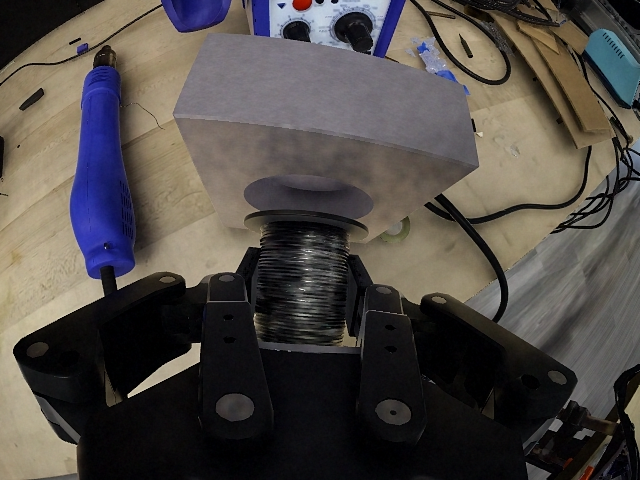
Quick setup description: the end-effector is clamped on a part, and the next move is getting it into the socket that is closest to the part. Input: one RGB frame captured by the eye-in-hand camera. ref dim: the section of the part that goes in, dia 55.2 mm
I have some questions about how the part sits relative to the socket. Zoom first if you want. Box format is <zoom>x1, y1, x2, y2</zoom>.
<zoom>140, 80, 450, 390</zoom>
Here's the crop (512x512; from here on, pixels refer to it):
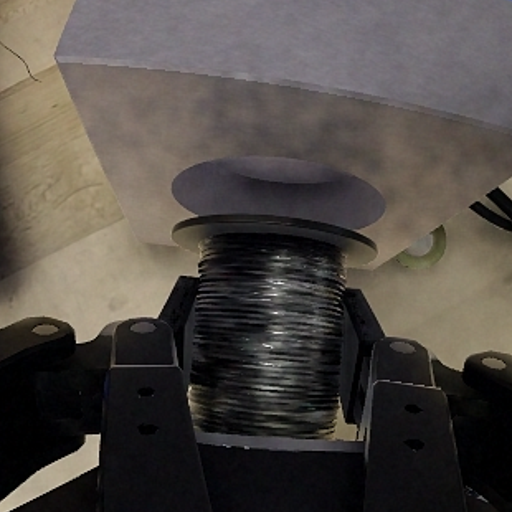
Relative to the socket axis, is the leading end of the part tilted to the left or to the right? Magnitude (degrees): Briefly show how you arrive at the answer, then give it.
Leading end at [274, 243]
30 mm back along its center line: [264, 356]
If it were straight, that would be at [264, 356]
The difference has a component of 0.4 px to the right
At about 3.89 px/mm, that's 0.4 / 3.89 = 0.1 mm
Its rear end leans asin(0.1 / 30) = 0° that way
Final answer: 0 deg
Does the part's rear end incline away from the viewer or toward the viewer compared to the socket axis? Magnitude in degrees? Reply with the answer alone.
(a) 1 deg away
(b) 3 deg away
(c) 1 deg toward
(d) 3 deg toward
b
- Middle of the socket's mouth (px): [277, 204]
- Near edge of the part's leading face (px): [277, 214]
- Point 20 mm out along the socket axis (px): [270, 275]
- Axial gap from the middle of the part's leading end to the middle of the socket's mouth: 11.1 mm
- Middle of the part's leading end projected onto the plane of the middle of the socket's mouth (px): [278, 204]
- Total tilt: 3 deg
